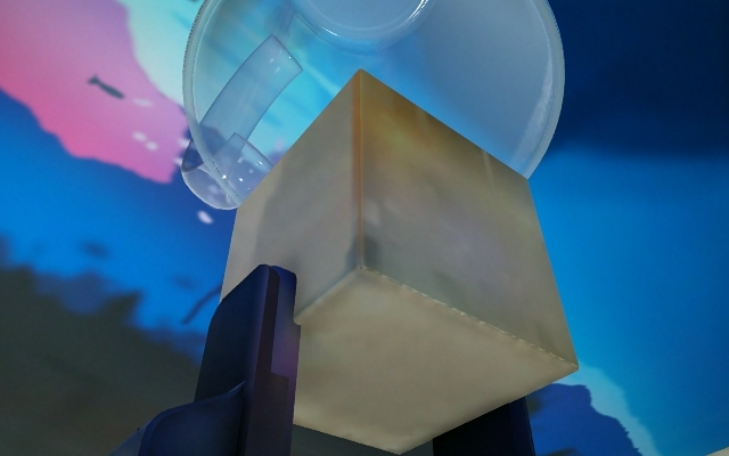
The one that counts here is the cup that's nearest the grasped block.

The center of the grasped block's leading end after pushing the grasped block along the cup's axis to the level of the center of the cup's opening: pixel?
(377, 169)
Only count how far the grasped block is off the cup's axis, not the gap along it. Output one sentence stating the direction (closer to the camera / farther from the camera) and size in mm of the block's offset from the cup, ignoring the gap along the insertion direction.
The block is 15 mm farther from the camera.
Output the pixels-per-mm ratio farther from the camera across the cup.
3.7
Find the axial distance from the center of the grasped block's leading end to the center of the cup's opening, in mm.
10 mm
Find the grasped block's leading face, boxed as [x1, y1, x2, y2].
[236, 65, 528, 280]
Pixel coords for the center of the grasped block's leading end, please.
(379, 193)
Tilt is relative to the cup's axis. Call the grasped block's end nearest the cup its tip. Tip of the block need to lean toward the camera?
No
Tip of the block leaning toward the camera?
Yes
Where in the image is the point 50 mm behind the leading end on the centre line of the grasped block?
(386, 383)
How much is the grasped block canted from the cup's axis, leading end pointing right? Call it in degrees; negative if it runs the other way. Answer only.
+1
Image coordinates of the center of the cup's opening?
(374, 117)
